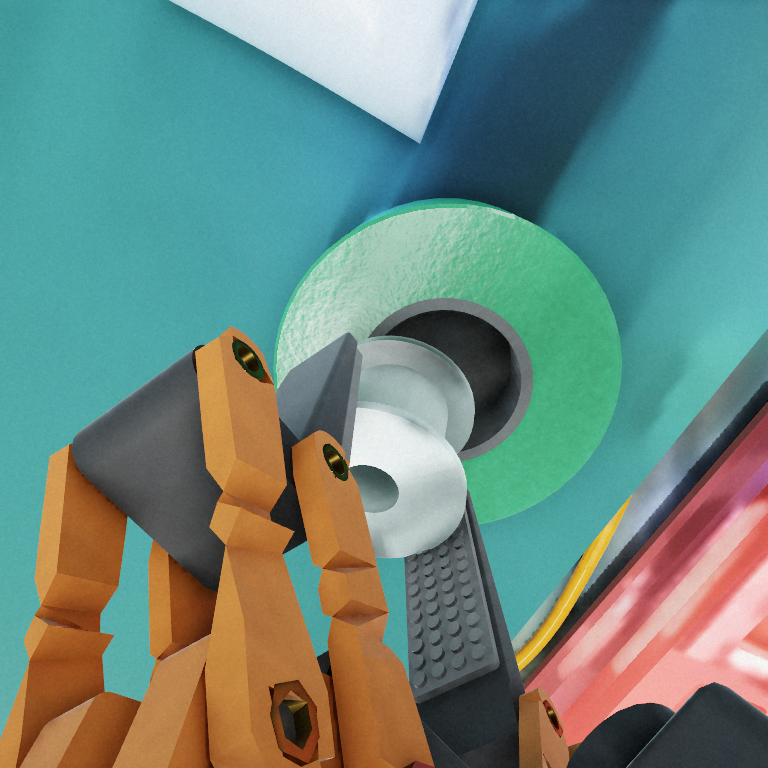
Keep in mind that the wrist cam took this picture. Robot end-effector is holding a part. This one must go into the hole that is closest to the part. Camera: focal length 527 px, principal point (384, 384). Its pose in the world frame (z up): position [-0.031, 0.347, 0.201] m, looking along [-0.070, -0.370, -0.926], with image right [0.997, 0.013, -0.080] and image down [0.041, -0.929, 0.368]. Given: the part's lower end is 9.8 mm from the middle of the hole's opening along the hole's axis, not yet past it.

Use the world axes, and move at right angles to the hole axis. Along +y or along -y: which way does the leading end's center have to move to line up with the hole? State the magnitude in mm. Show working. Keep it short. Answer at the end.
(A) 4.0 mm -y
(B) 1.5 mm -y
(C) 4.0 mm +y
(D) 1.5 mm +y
Move right ≈ 14.9 mm, along [1.00, 0.00, 0.00]
Move farther from the camera ≈ -4.0 mm, along [0.00, -1.00, 0.00]
y: 14.9 × 0.0 + -4.0 × -1.0 = 4.0 mm
Answer: C
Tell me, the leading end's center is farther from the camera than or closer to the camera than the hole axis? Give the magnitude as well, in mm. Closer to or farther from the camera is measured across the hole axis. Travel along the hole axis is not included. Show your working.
Leading end at (395, 406), hole at (442, 385)
Gap along the axis ≈ 9.8 mm
Pushed straight in, it lands at (397, 394)
Its miss has a component of 11.0 px farther from the camera
Scale that way ≈ 2.77 px/mm
Offset = 11.0 / 2.77 = 4.0 mm
Answer: farther, 4.0 mm
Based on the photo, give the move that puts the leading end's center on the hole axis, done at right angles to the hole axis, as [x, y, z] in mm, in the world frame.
[14.9, 3.9, 0.0]
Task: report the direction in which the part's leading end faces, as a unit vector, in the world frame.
[0.12, 0.16, -0.98]
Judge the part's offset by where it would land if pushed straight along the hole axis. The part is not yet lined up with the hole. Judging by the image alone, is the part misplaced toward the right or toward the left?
Toward the left
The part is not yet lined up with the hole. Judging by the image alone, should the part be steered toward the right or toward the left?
Toward the right
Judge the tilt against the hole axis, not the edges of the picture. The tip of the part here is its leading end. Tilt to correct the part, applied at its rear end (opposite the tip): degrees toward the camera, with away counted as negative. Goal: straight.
9°
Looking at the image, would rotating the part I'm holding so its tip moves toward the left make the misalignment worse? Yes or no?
No
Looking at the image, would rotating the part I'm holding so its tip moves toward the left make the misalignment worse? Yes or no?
No
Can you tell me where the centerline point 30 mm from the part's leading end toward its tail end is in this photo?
(376, 465)
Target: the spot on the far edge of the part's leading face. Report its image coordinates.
(396, 467)
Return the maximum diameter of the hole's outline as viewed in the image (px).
155 px
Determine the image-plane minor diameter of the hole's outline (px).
143 px
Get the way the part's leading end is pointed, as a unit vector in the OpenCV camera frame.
[0.20, -0.50, 0.84]
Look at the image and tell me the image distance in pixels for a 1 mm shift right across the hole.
3.0
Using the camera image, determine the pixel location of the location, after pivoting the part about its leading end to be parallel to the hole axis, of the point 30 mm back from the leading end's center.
(389, 452)
